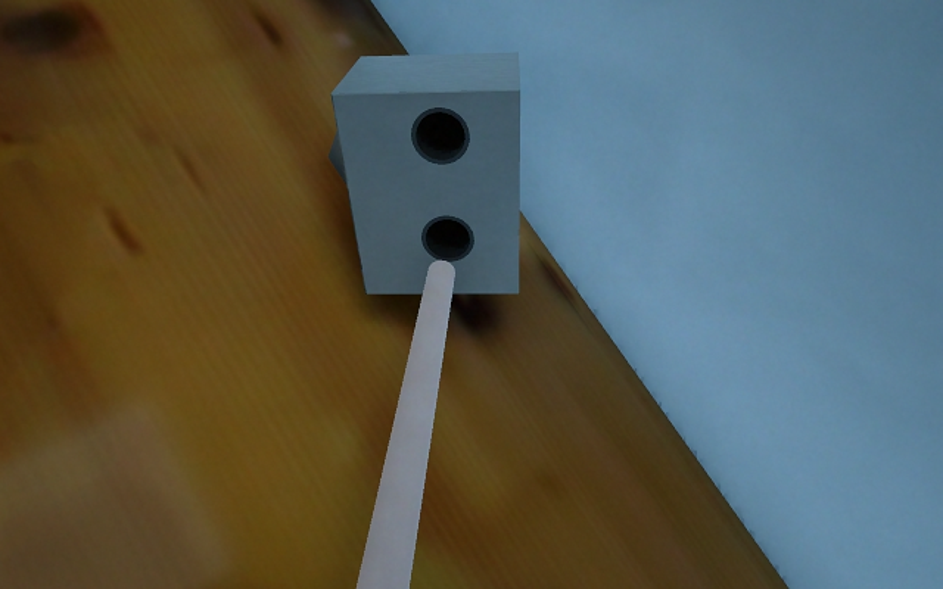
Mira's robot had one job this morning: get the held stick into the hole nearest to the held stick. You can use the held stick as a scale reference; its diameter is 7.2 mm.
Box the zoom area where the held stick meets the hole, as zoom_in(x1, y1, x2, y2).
zoom_in(350, 180, 520, 350)
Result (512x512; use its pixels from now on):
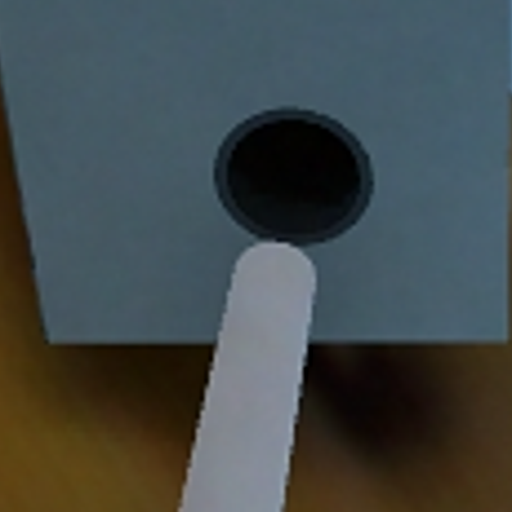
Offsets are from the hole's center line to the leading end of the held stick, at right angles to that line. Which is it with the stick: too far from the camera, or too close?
Too close to the camera, 2.1 mm.
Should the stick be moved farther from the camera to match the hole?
Yes
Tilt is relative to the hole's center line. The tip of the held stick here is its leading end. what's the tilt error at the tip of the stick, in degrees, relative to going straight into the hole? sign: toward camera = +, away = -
-4°
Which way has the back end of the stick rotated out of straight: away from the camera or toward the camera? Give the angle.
Toward the camera, 4°
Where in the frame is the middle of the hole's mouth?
(293, 178)
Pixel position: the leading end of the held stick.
(275, 274)
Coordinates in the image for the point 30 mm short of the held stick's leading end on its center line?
(238, 472)
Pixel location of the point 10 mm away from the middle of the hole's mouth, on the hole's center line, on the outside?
(284, 232)
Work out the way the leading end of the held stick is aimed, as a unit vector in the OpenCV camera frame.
[0.05, -0.53, 0.85]
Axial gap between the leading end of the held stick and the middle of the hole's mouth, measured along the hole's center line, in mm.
20.7 mm
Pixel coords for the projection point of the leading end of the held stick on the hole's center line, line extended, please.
(273, 294)
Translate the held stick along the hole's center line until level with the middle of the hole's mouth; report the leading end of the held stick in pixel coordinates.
(295, 160)
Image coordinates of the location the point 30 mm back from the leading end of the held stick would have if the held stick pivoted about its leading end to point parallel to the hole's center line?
(237, 492)
